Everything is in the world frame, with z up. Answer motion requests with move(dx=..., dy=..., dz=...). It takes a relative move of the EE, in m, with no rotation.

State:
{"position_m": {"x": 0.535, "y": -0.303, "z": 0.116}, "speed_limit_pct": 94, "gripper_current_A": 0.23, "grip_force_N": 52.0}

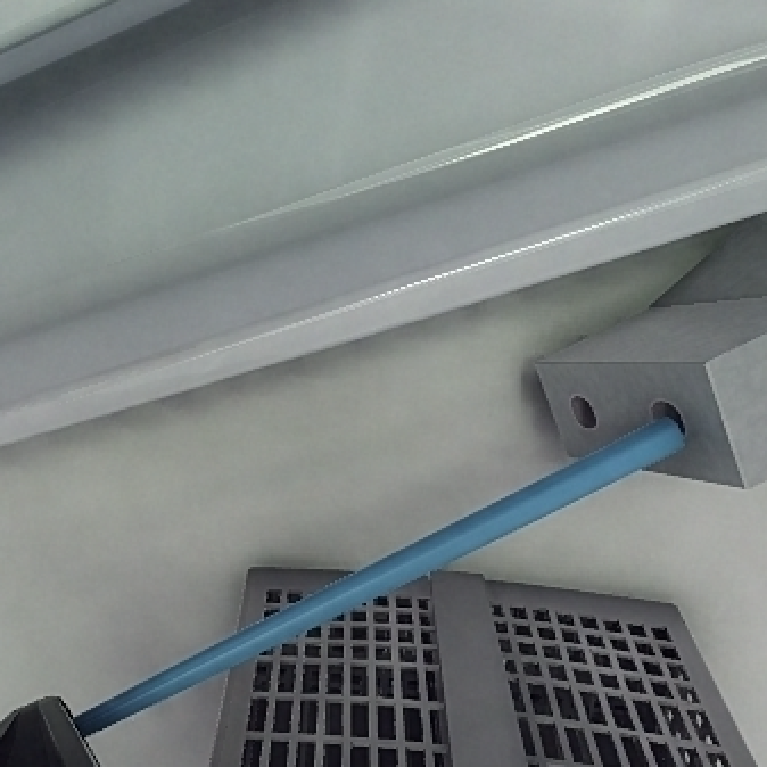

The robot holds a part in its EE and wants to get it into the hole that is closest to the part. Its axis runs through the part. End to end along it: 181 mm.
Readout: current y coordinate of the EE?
-0.303 m
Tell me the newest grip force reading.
52.0 N
